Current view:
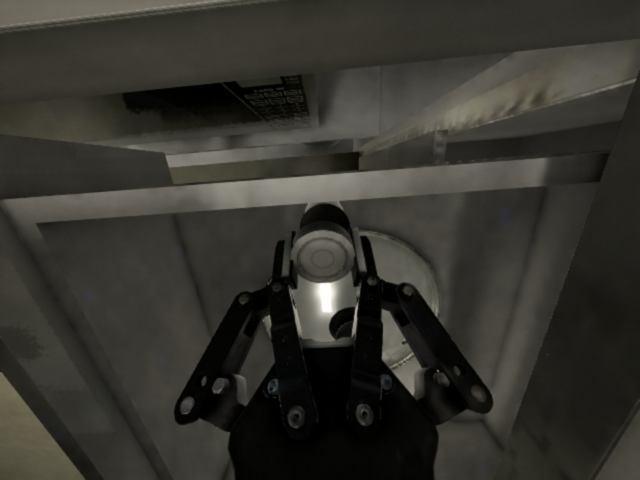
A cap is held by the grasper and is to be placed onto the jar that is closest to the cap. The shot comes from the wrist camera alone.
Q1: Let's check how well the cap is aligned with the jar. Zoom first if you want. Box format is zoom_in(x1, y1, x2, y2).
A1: zoom_in(280, 170, 390, 280)
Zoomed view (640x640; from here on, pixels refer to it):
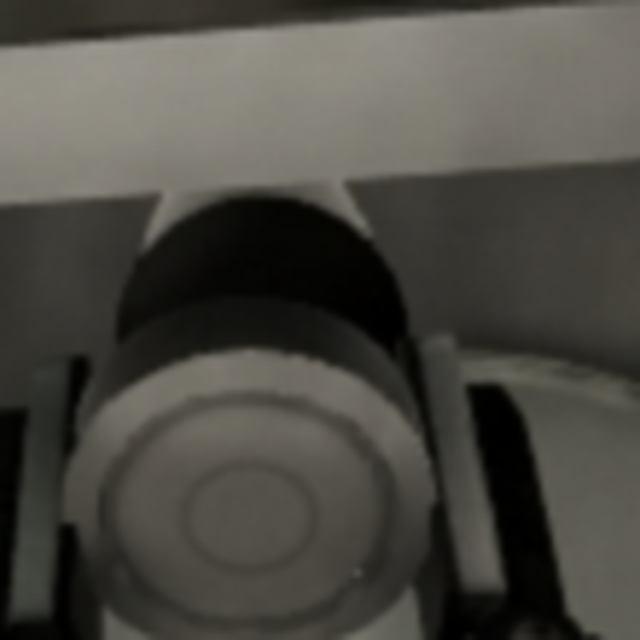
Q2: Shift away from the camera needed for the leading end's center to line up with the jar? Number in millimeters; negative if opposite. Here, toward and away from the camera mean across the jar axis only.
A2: -5.6
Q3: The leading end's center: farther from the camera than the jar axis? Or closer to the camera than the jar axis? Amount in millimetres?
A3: Farther, 5.6 mm
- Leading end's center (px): (247, 454)
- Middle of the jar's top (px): (262, 342)
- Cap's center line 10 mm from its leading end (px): (248, 504)
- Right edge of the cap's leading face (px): (422, 449)
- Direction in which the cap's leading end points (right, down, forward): [0.00, -0.51, 0.86]
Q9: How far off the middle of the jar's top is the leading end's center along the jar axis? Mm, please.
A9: Unclear from this far: about 23 to 41 mm. A closer look would help.
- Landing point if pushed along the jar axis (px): (247, 382)
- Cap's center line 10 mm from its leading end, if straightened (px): (247, 487)
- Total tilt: 12°
